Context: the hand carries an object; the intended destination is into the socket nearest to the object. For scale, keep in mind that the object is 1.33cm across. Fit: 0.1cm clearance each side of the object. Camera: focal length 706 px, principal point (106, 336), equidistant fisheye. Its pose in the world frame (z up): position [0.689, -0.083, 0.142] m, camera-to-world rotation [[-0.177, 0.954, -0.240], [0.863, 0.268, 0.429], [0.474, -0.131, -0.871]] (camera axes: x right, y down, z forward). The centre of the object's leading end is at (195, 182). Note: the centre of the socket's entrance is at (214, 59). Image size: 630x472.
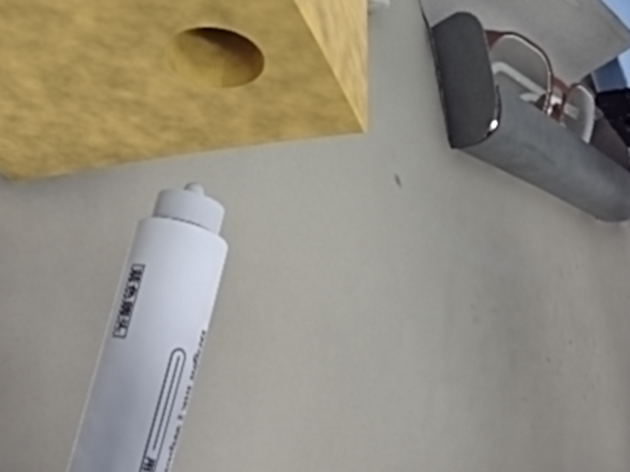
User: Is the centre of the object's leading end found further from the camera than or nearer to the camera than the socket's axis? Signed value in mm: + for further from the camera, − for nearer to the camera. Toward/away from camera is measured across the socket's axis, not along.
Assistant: 3.1
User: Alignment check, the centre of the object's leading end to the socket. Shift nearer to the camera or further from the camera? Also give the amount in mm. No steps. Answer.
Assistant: 3.1 mm nearer
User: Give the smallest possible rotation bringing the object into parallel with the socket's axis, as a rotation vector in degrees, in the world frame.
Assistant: [0, -9, 1]
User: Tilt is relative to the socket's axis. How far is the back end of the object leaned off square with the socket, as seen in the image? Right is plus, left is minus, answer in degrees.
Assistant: -5.7°
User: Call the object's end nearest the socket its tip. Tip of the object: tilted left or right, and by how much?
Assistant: Right by 5.7°
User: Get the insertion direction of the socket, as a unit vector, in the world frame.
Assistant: [-1.00, 0.00, 0.00]
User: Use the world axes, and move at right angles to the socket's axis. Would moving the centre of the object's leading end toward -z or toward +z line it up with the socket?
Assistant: +z
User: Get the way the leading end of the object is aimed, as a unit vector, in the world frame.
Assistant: [-0.99, 0.02, 0.15]
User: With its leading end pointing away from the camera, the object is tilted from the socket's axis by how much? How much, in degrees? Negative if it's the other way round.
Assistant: -7.0
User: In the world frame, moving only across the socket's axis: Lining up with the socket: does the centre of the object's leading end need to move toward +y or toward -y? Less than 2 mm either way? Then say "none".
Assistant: none
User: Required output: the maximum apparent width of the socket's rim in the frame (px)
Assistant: 101
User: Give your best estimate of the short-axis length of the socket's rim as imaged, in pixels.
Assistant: 60
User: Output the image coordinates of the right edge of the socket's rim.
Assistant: (264, 66)
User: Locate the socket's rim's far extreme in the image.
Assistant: (210, 87)
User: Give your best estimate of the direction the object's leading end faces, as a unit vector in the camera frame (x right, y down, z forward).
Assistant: [0.27, -0.96, 0.11]
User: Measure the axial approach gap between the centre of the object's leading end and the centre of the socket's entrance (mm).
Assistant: 20.3
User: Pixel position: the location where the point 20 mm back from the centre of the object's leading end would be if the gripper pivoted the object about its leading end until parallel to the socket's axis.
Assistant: (175, 314)
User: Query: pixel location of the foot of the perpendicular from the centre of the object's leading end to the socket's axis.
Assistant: (198, 172)
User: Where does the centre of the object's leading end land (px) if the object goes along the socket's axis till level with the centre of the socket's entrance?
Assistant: (211, 70)
